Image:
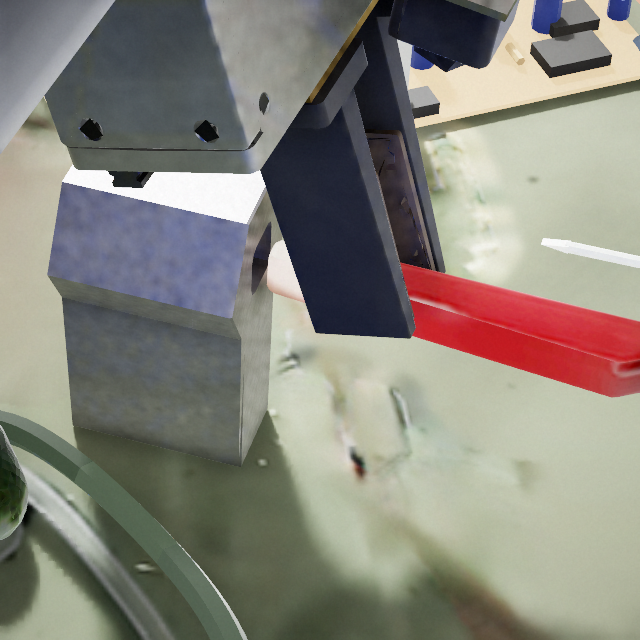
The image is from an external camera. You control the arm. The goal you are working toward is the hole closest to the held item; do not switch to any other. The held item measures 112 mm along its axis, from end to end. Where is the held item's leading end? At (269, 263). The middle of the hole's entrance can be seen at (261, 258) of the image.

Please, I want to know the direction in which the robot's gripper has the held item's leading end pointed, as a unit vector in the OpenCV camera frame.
[-0.95, -0.25, 0.18]
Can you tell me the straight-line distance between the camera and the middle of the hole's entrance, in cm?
53.2 cm
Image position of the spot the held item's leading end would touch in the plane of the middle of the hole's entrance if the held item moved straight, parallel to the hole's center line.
(267, 263)
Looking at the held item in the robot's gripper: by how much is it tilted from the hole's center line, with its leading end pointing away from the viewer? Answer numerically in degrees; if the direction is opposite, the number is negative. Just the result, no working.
0
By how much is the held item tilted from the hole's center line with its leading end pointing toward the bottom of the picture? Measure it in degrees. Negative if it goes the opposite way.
-1
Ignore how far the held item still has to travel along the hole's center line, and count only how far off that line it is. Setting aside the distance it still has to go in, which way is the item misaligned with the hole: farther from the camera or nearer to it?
Farther
